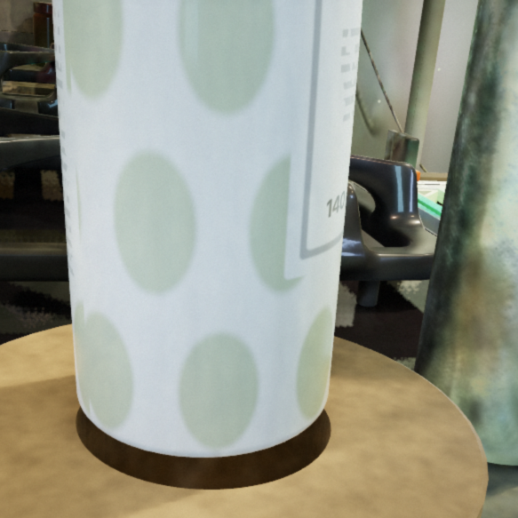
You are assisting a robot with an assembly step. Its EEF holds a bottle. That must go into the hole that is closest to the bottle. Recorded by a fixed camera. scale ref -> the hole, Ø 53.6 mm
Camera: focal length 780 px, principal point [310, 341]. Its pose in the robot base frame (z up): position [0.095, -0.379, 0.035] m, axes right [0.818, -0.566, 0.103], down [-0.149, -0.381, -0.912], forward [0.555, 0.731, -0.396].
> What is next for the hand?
Swing the bottle's top 2.1° right and 2.5° to the far side, pivoting on its bottom. Move the bottle 1 mm right and 3 mm to the near side. Then slide it straight in.
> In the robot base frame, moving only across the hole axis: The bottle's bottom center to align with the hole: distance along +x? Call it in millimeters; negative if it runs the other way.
-1
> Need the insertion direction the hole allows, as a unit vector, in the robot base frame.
[0.00, 0.00, -1.00]
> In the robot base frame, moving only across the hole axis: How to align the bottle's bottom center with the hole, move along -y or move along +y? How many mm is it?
-y, 3 mm
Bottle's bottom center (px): [205, 393]
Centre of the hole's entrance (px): [206, 416]
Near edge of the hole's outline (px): [202, 489]
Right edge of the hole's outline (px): [330, 422]
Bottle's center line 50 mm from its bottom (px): [208, 161]
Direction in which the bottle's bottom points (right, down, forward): [-0.07, 0.90, 0.44]
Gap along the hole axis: 4 mm
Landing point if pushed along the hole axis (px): [204, 409]
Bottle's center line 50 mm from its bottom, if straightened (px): [218, 159]
